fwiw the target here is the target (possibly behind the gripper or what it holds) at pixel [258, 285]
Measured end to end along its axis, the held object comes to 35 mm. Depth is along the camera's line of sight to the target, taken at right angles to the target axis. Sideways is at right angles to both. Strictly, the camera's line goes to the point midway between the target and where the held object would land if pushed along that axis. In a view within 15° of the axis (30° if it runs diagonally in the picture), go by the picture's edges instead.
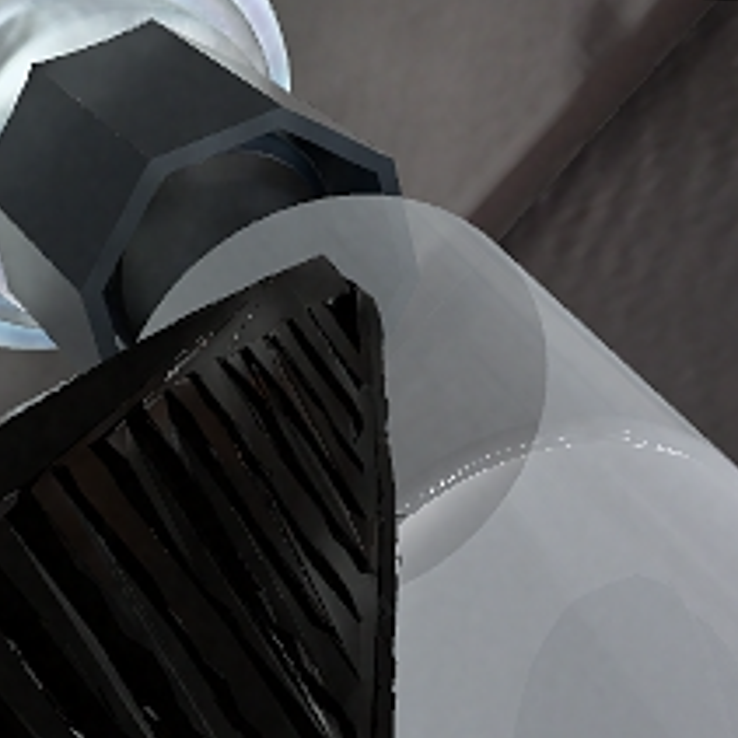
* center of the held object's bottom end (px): (339, 409)
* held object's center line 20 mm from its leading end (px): (444, 551)
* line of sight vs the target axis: 33 degrees
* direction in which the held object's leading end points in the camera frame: [-0.37, -0.31, 0.88]
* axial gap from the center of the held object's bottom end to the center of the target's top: 6 mm
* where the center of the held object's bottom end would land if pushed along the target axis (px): (300, 373)

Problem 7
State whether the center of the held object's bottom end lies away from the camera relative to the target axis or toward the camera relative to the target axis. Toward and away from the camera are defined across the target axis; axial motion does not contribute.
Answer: away

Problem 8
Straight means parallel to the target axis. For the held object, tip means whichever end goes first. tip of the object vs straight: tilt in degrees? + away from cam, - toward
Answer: +6°

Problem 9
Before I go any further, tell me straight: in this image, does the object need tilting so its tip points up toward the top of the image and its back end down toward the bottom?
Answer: No

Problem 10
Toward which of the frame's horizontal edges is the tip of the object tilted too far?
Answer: Toward the top edge

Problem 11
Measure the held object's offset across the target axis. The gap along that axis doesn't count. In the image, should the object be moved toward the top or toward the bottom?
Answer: Top

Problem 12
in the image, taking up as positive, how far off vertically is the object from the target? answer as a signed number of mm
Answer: -3 mm
